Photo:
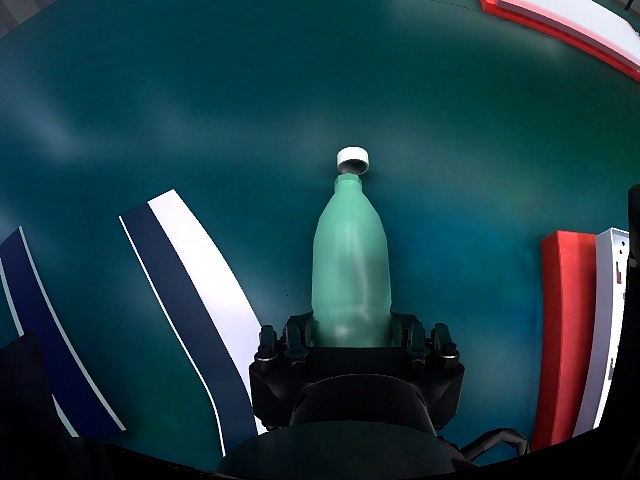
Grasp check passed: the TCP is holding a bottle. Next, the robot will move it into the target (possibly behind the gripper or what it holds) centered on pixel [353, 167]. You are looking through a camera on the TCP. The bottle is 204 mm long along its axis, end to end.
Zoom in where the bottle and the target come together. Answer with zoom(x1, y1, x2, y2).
zoom(260, 130, 430, 300)
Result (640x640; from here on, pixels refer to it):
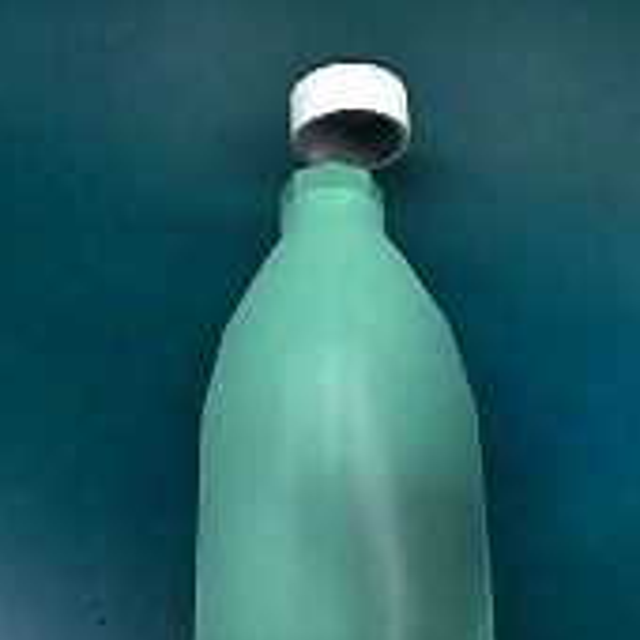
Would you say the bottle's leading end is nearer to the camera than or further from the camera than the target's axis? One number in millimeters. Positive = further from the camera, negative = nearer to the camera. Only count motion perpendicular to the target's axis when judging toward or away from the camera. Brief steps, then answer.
Leading end at [331, 194], target at [351, 141]
Gap along the axis ≈ 18.4 mm
Pushed straight in, it lands at [328, 132]
Its miss has a component of 10.3 px nearer to the camera
Scale that way ≈ 2.11 px/mm
Offset = 10.3 / 2.11 = 4.9 mm
Answer: -4.9
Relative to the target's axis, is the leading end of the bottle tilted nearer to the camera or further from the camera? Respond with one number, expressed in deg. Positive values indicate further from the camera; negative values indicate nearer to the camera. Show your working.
If it were straight, the bottle would be seen about 60° from end-on
It's seen about 51° from end-on
Its tail end leans 60 - 51 = 9° nearer to the camera, so its leading end points further from the camera
Answer: 9
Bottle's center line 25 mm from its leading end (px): [334, 276]
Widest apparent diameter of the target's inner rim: 102 px
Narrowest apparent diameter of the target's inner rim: 54 px
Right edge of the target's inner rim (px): [402, 139]
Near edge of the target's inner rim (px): [350, 113]
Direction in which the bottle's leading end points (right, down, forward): [0.02, -0.88, 0.47]
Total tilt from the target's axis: 9 degrees
